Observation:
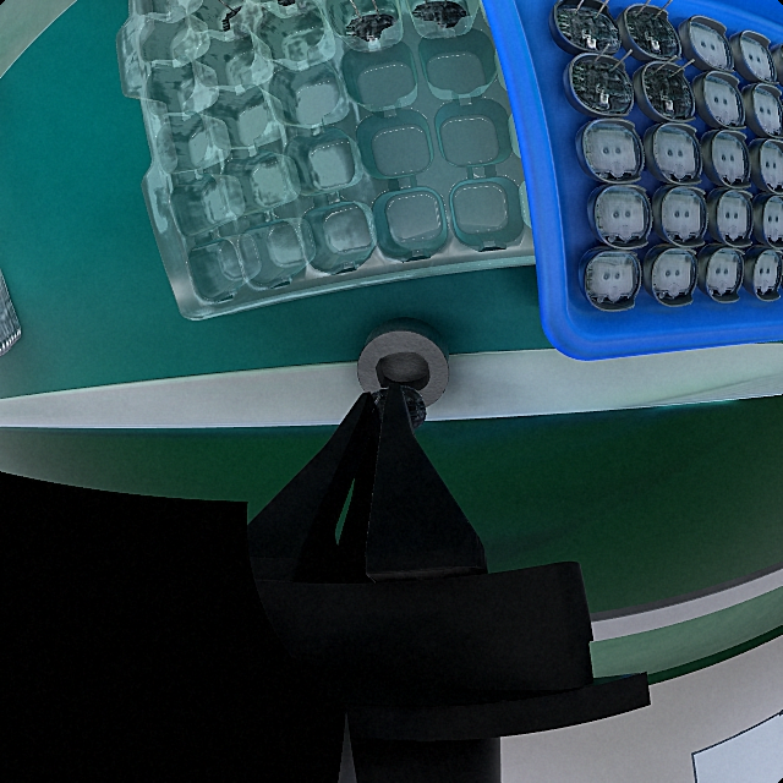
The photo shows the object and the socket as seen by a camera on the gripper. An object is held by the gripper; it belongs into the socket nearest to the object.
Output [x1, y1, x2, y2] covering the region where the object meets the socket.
[320, 290, 480, 450]
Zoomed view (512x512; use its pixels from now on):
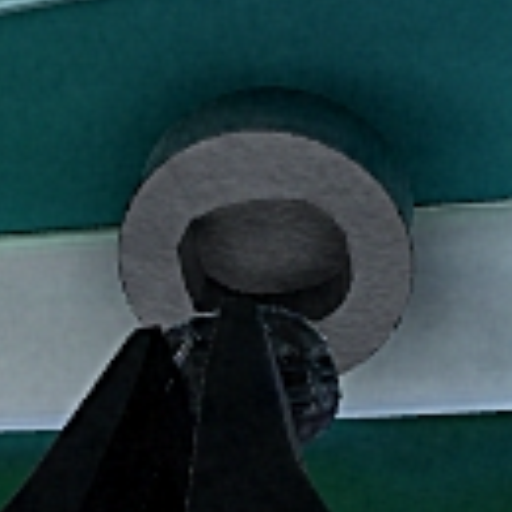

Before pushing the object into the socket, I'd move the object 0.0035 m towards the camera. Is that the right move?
No. That move goes the wrong way. Swing the object's rear end 7° away from the camera, pivoting on its leading end. Shift the object 0.0035 m away from the camera. Then push it straight in.

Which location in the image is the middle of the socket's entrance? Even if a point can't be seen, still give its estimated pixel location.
(264, 267)

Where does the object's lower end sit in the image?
(240, 385)

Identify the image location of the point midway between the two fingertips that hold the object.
(206, 351)

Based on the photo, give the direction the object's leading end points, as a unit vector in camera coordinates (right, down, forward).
[0.10, -0.40, 0.91]

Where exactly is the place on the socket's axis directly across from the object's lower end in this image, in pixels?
(234, 408)

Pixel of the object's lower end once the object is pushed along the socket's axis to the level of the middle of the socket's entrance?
(268, 247)
